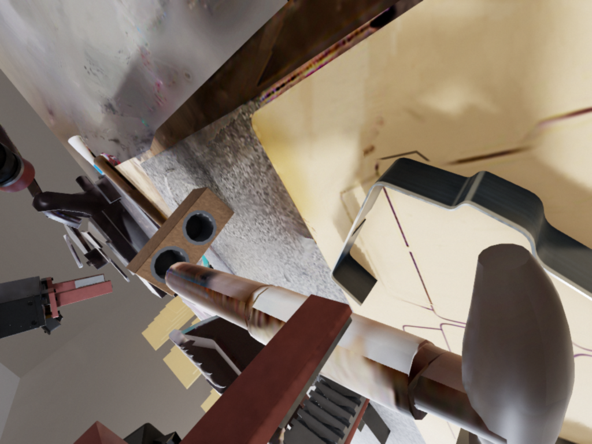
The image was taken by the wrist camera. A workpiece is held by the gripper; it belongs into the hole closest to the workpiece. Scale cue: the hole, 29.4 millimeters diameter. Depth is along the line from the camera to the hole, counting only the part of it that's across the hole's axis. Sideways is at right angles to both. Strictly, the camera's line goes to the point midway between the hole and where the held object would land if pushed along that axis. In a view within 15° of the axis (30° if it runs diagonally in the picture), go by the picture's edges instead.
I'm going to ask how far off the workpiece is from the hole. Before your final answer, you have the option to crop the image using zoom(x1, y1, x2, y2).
zoom(120, 220, 240, 340)
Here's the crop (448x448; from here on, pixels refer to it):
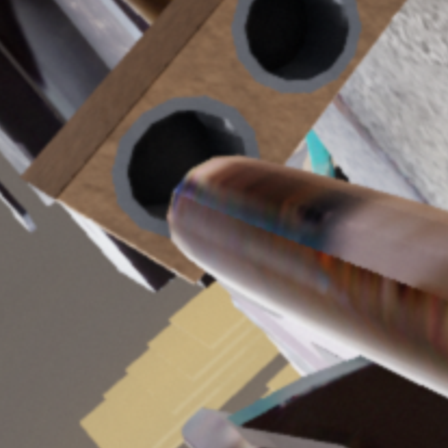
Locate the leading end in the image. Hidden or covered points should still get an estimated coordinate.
[223, 209]
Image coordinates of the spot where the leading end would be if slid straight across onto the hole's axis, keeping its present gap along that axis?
[229, 182]
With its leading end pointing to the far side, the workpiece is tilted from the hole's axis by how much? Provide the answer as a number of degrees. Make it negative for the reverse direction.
0
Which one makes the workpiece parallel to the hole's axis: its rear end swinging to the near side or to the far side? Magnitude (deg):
0°
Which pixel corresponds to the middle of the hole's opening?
[189, 166]
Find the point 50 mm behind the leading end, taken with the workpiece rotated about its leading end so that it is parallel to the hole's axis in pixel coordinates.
[315, 250]
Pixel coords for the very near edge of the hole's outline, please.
[135, 143]
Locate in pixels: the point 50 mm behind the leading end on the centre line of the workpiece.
[315, 248]
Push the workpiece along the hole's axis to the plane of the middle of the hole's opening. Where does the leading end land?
[184, 191]
